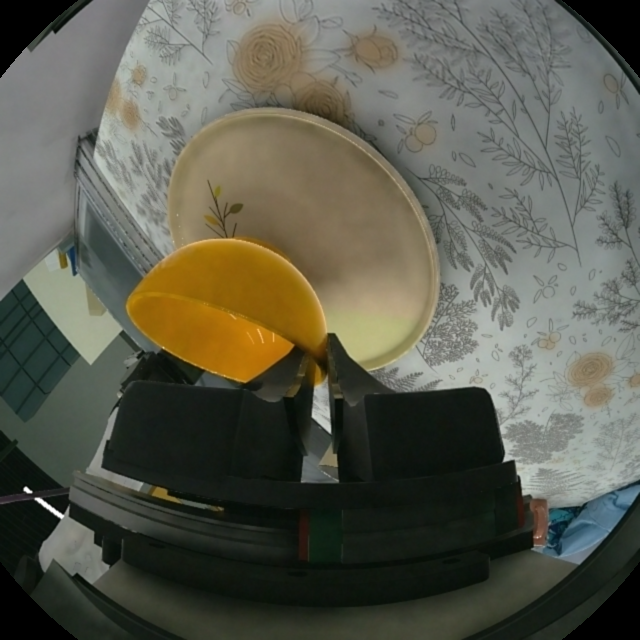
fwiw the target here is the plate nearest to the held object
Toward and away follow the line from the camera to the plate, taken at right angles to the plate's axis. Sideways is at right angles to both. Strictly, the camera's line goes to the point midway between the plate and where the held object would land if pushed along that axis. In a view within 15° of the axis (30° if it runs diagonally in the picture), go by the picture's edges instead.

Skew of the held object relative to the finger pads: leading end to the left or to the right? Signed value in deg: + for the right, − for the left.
11

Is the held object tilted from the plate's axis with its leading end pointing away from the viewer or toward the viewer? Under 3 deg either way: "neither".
neither

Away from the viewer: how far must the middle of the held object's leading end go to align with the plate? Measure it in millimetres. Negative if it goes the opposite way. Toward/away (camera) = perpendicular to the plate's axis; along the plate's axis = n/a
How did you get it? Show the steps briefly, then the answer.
Leading end at (254, 267), plate at (274, 273)
Gap along the axis ≈ 13.2 mm
Pushed straight in, it lands at (266, 256)
Its miss has a component of 6.6 px toward the viewer
Scale that way ≈ 0.99 px/mm
Offset = 6.6 / 0.99 = 6.7 mm
So: 6.7

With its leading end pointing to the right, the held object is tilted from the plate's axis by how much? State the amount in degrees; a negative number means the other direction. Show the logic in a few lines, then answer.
Leading end at (254, 267)
50 mm back along its center line: (226, 340)
If it were straight, that would be at (202, 322)
The difference has a component of 30.0 px to the right
At about 1.88 px/mm, that's 30.0 / 1.88 = 16.0 mm
Its tail end leans asin(16.0 / 50) = 19° that way, so its leading end points to the left
So: -19
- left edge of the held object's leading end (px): (216, 247)
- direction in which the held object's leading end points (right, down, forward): [0.19, -0.86, 0.47]
